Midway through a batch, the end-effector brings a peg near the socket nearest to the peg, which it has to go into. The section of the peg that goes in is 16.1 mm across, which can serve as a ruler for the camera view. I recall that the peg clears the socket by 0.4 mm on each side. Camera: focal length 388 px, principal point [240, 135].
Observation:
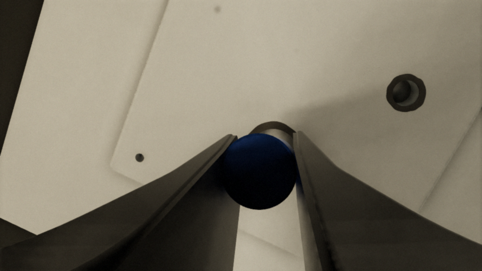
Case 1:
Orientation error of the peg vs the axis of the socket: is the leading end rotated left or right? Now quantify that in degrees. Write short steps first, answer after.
Leading end at [271, 160]
30 mm back along its center line: [264, 165]
If it were straight, that would be at [266, 191]
The difference has a component of 2.1 px left
At about 3.84 px/mm, that's 2.1 / 3.84 = 0.5 mm
Its tail end leans asin(0.5 / 30) = 1° that way, so its leading end points right
So: 1 deg right
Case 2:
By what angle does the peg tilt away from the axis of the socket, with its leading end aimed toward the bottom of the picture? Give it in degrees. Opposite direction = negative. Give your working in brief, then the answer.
Leading end at [271, 160]
30 mm back along its center line: [264, 165]
If it were straight, that would be at [266, 191]
The difference has a component of 24.8 px toward the top of the picture
At about 3.67 px/mm, that's 24.8 / 3.67 = 6.8 mm
Its tail end leans asin(6.8 / 30) = 13° that way, so its leading end points toward the bottom of the picture
So: 13
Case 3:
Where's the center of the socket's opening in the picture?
[273, 152]
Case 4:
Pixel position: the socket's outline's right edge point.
[297, 152]
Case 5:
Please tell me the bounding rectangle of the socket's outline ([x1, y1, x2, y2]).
[249, 128, 297, 174]
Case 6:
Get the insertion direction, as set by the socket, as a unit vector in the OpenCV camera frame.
[0.13, -0.20, 0.97]
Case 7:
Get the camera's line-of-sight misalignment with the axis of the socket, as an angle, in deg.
15
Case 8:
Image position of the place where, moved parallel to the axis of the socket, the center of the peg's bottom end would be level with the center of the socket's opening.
[273, 153]
